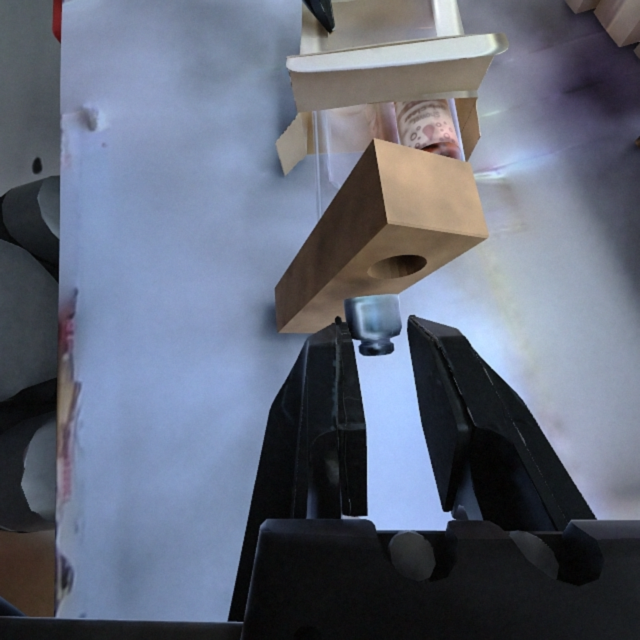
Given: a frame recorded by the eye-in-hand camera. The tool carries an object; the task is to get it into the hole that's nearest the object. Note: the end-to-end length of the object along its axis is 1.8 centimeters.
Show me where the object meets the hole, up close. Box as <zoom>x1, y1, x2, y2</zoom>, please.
<zoom>290, 220, 500, 430</zoom>
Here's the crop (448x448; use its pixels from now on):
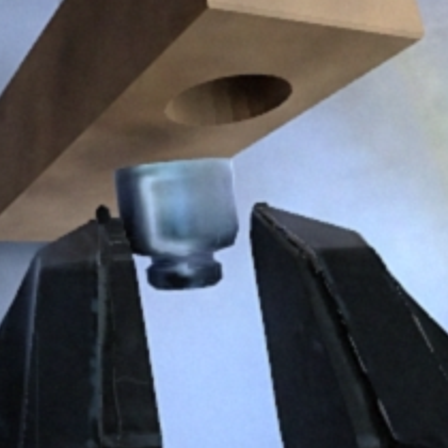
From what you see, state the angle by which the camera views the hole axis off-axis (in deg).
67°
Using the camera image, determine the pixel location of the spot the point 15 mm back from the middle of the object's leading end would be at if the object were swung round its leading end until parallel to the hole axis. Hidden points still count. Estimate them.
(185, 263)
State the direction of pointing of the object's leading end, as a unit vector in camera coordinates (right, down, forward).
[-0.10, -0.99, 0.02]
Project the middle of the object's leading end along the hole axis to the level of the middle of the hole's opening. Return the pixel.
(165, 121)
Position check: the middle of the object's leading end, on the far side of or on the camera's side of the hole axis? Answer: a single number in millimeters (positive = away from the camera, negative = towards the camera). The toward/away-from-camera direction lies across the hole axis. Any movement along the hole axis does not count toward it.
3.3
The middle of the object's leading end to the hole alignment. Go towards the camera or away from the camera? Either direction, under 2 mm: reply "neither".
Towards
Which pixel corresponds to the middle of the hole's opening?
(227, 102)
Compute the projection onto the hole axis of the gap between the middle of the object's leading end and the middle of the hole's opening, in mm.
7.0 mm
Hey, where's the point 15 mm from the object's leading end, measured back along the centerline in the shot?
(182, 265)
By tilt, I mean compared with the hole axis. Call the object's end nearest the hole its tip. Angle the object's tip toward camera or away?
away
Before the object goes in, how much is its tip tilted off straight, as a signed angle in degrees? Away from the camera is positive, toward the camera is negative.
-14°
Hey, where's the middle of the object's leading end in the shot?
(171, 164)
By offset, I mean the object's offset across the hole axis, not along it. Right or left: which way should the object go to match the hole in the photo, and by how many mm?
Right, 9.3 mm
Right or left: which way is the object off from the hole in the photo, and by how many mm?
Left, 9.3 mm
